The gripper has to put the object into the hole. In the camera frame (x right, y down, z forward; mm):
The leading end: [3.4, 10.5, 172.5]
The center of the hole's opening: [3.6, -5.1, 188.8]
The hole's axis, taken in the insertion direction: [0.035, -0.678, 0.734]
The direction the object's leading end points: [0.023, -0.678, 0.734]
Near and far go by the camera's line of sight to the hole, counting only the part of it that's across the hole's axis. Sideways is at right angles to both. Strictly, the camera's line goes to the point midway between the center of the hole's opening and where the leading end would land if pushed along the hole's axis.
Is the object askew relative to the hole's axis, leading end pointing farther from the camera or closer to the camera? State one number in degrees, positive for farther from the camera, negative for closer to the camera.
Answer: 0
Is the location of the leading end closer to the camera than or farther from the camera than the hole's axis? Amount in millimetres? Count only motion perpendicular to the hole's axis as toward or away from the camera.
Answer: farther, 0.4 mm
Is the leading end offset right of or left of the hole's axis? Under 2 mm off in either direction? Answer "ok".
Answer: ok
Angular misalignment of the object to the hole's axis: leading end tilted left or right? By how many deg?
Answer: left, 1 degree
